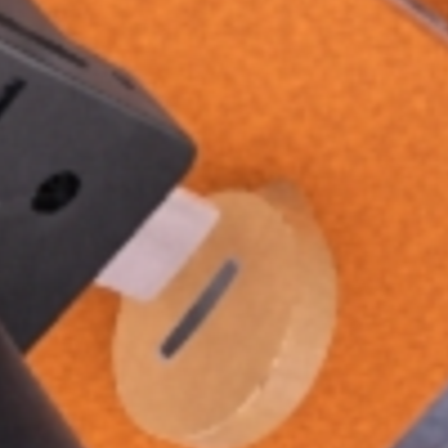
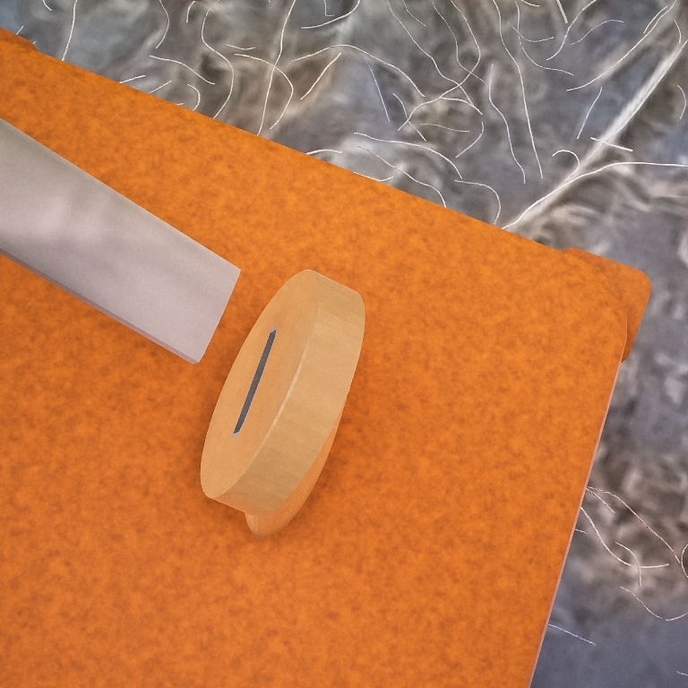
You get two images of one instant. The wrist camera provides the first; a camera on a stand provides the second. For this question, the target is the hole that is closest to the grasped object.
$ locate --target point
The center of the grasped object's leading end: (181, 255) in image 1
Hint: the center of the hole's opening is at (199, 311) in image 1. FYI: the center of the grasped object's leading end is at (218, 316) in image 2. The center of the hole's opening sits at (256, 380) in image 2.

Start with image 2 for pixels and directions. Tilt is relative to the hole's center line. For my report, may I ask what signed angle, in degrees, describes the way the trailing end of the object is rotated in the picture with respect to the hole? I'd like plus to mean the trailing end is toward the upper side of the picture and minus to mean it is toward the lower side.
+6°
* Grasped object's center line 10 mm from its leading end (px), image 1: (154, 243)
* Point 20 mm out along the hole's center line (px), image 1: (137, 286)
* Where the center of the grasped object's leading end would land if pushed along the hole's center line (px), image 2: (271, 340)

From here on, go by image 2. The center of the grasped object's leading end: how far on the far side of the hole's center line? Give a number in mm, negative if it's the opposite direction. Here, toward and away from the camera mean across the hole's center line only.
3.5

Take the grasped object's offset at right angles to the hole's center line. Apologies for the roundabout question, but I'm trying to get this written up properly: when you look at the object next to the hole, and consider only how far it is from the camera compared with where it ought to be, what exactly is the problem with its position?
It's too far from the camera
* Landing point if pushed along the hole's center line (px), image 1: (227, 275)
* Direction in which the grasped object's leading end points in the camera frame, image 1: [0.66, 0.45, 0.60]

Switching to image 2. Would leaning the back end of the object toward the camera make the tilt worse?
Yes
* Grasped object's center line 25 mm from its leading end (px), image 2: (138, 266)
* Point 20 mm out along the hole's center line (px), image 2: (187, 349)

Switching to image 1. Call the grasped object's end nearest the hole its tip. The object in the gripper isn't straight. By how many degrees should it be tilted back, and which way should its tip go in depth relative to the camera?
9°, tip toward the camera

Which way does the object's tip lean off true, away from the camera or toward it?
Away
